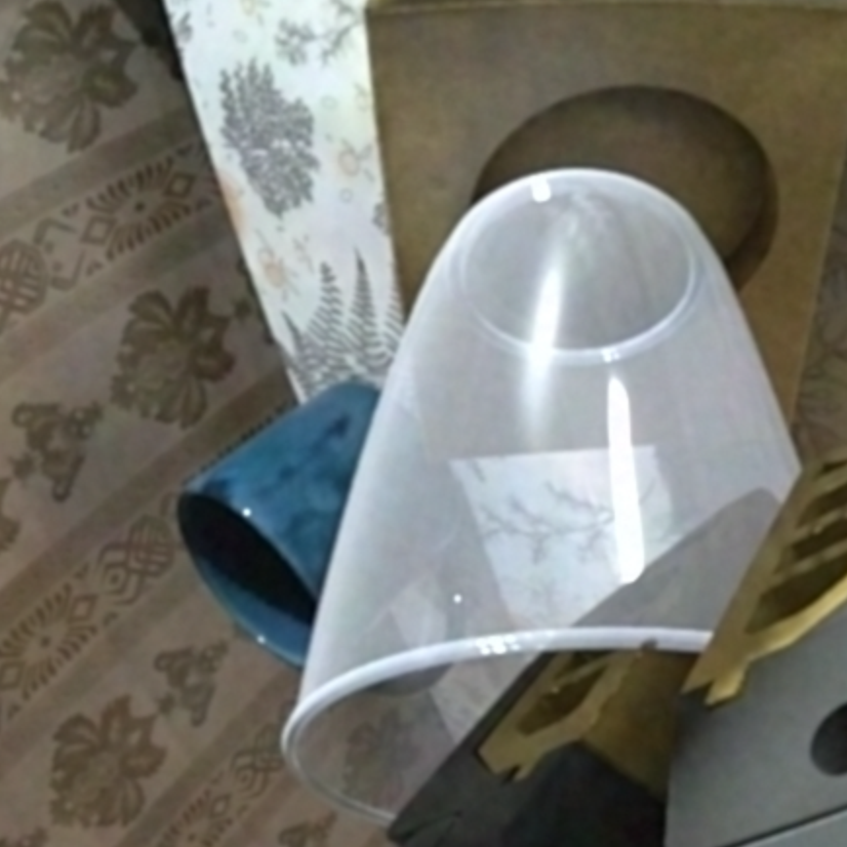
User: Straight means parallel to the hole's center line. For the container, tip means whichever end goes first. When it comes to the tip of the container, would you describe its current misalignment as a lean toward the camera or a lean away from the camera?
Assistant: Toward
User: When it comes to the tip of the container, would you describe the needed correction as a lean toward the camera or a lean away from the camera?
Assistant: Away
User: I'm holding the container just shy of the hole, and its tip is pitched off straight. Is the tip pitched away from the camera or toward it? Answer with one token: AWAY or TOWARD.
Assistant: TOWARD
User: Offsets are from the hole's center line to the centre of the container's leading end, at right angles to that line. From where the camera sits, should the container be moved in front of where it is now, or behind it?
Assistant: in front
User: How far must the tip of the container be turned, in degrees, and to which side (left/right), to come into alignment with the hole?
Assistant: 4 degrees, left
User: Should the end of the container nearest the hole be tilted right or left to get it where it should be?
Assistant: left
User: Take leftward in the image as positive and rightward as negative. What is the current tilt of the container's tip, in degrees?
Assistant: -4°
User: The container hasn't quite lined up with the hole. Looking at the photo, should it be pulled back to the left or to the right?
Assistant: It should be pulled back to the right.
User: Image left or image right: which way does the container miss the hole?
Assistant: Image left
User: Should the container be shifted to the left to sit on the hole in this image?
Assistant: No
